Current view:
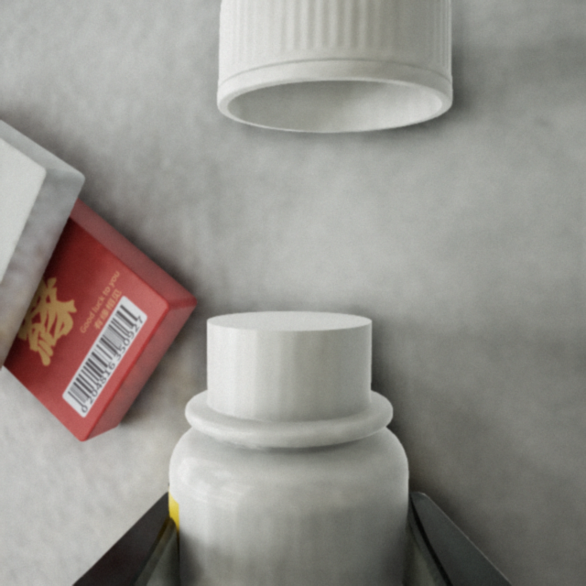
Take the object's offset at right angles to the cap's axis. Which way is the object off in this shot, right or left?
It's off to the left.

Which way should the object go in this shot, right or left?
It should go right.

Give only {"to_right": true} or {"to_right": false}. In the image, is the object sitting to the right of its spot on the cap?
{"to_right": false}

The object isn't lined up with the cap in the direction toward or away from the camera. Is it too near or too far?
Too far

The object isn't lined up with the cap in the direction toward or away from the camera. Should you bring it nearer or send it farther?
Nearer

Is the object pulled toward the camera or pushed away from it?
pushed
